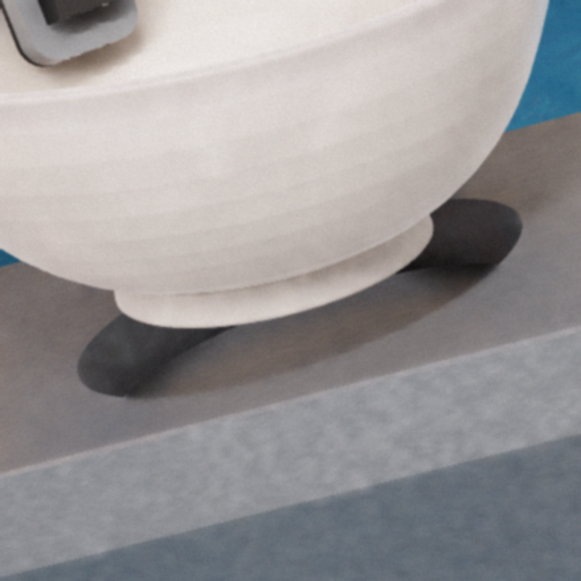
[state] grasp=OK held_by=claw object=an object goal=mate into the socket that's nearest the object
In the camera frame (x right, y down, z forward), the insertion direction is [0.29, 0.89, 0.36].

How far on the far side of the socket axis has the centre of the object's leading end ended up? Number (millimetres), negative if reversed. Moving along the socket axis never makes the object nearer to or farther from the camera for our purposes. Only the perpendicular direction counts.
6.1
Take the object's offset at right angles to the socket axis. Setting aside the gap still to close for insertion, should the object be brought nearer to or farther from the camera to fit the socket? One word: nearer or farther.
nearer
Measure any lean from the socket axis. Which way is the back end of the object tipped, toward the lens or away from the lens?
Toward the lens
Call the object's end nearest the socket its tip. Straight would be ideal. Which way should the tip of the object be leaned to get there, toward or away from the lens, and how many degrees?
Toward the lens, 3°
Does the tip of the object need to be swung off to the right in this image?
Yes.
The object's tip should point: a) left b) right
b
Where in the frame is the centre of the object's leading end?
(275, 263)
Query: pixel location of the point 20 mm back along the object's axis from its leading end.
(250, 154)
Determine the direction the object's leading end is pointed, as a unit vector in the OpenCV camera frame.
[0.19, 0.89, 0.40]
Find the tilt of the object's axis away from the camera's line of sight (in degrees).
71°
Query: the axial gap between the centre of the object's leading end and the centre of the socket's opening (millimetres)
4.9 mm
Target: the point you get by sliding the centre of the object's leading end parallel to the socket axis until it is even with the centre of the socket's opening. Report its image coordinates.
(284, 288)
